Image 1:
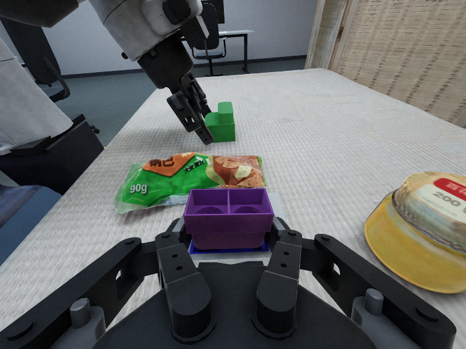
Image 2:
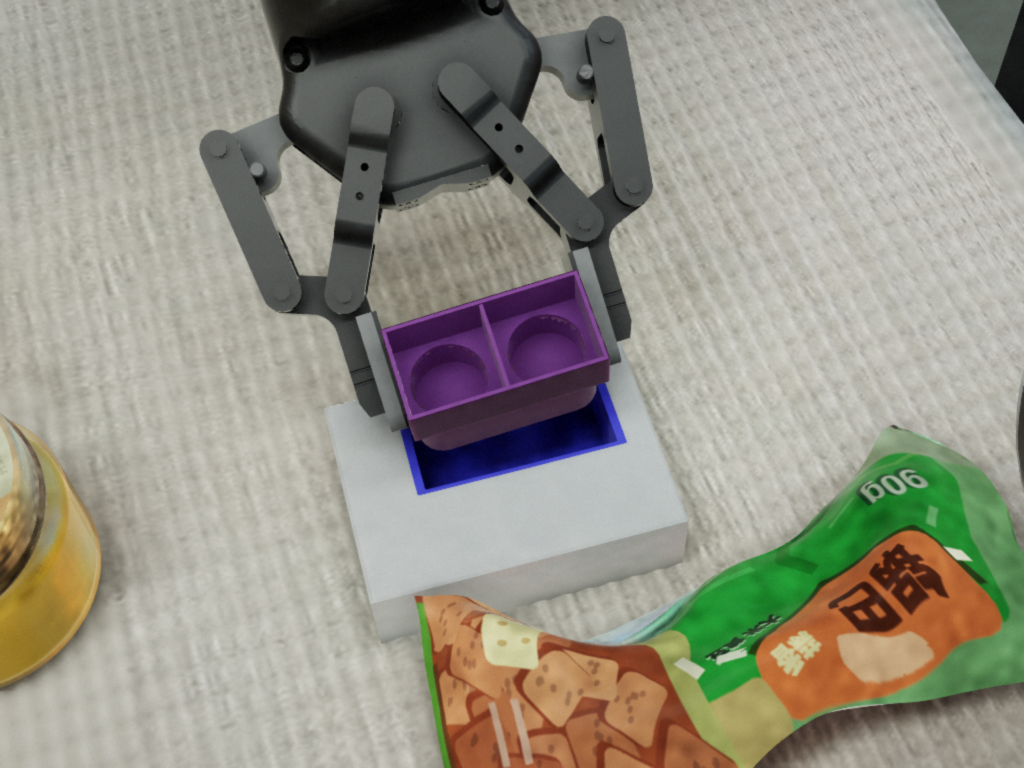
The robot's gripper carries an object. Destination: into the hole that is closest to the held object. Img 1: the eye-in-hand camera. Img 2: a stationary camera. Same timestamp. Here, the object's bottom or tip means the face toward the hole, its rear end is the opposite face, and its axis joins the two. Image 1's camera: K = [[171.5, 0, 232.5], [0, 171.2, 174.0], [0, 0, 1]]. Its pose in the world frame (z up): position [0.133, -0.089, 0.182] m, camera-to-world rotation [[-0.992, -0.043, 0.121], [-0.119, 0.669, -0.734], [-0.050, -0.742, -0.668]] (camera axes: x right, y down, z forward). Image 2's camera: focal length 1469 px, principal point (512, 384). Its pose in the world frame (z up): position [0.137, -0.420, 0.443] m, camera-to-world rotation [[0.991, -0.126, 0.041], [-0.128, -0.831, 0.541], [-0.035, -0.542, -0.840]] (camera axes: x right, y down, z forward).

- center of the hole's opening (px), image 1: (228, 233)
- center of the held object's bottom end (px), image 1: (228, 234)
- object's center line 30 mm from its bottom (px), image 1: (228, 209)
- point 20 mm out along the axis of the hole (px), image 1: (227, 222)
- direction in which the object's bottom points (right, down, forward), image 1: [-0.02, 0.86, 0.52]
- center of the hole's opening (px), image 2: (509, 423)
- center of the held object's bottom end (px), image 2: (502, 390)
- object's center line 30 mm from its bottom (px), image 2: (496, 355)
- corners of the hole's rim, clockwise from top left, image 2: (402, 406), (588, 360), (617, 441), (425, 490)
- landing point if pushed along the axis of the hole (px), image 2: (503, 407)
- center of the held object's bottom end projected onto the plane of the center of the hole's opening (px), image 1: (229, 240)
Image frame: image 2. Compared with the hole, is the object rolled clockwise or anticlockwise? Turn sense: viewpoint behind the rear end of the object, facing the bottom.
anticlockwise
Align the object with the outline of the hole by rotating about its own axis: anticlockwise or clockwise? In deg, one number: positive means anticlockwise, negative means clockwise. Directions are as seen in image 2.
-1.7
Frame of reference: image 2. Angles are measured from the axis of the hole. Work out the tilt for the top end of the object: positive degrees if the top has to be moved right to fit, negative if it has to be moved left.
+1.8°
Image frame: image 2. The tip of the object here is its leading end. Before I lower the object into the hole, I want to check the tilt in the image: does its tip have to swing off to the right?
No
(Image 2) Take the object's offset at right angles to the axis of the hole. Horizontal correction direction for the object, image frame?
right
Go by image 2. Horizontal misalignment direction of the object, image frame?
left
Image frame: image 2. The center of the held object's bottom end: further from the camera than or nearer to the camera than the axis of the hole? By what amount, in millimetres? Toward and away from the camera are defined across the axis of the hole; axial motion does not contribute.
further, 6.4 mm
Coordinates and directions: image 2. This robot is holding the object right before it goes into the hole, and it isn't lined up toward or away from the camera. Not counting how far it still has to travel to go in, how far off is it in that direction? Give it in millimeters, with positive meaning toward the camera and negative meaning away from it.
-6.4 mm
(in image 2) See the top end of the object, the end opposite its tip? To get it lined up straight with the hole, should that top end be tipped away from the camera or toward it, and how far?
Away from the camera, 11.4 degrees.
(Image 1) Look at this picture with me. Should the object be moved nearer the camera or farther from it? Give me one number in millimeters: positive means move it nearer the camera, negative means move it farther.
-6.5 mm
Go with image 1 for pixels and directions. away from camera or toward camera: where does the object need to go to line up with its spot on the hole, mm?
away from camera, 6.5 mm
